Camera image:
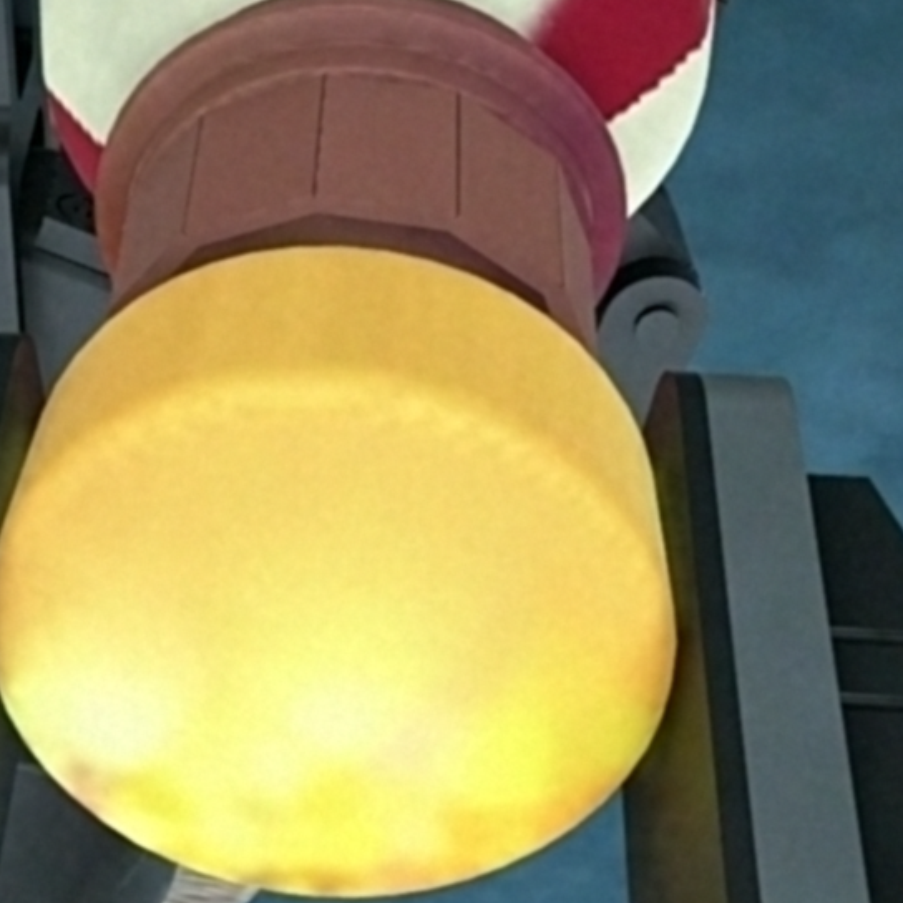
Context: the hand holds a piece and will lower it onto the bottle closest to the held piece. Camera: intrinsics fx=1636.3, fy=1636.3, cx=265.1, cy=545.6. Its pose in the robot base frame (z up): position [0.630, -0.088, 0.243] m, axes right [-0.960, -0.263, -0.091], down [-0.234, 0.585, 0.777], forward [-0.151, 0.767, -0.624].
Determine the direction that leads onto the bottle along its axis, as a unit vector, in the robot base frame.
[0.00, 0.00, -1.00]
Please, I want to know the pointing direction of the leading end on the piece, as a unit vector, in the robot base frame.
[-0.05, 0.21, -0.98]
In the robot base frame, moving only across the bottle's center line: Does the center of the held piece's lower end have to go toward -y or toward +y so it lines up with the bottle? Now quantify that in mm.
0 mm
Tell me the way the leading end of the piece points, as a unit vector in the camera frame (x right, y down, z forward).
[0.08, -0.62, 0.78]
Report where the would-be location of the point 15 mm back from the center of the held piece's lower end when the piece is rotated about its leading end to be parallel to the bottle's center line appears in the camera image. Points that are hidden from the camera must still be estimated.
[327, 700]
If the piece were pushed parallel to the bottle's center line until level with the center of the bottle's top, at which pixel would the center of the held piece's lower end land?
[352, 392]
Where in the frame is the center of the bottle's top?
[344, 395]
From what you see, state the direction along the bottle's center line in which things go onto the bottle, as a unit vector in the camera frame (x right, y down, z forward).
[0.09, -0.78, 0.62]
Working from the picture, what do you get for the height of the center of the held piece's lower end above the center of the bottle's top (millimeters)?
10 mm
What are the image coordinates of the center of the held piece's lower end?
[343, 502]
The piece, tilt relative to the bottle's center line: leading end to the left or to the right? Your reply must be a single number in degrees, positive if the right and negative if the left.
0
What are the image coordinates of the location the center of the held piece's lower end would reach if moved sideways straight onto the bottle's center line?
[335, 505]
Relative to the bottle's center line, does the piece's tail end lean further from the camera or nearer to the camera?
nearer
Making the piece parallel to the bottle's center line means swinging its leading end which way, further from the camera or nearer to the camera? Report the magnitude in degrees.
nearer, 13°
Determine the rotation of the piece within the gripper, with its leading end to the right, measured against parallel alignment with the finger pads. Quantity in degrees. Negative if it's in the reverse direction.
0
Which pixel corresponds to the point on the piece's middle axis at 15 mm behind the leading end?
[333, 663]
